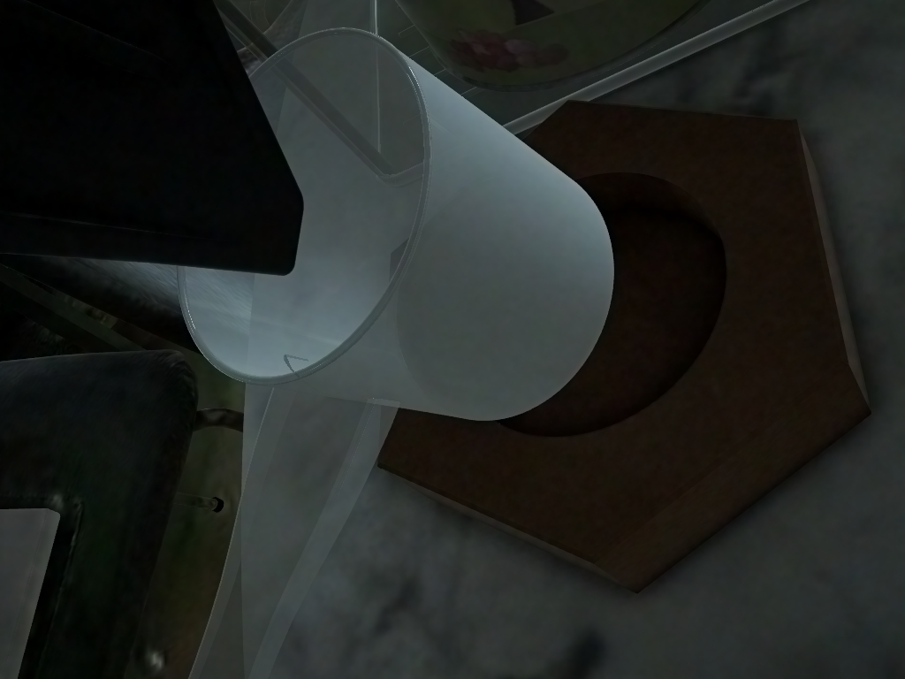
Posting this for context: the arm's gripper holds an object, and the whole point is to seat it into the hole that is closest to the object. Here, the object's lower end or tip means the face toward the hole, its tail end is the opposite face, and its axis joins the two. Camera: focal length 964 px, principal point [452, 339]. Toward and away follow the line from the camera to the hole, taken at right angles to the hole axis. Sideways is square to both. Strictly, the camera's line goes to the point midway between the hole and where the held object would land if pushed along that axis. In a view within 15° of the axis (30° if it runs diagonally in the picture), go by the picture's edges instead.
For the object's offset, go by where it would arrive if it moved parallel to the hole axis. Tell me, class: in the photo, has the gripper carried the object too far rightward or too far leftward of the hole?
It has carried it too far leftward.
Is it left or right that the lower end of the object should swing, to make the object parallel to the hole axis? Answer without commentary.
left
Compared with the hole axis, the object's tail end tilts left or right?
left
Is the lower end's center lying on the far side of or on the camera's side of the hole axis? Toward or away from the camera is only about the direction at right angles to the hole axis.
far side
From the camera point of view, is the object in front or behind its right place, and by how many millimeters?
Behind, 6.9 mm
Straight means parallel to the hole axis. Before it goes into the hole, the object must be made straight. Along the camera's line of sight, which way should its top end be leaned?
Away from the camera
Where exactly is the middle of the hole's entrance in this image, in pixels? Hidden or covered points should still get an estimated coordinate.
[577, 297]
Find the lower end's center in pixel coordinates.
[500, 292]
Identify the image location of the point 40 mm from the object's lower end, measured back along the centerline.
[335, 220]
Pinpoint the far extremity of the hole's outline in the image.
[504, 220]
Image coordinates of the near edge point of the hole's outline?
[667, 391]
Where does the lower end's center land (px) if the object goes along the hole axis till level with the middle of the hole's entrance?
[517, 309]
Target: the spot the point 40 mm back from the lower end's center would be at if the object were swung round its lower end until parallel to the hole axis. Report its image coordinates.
[363, 150]
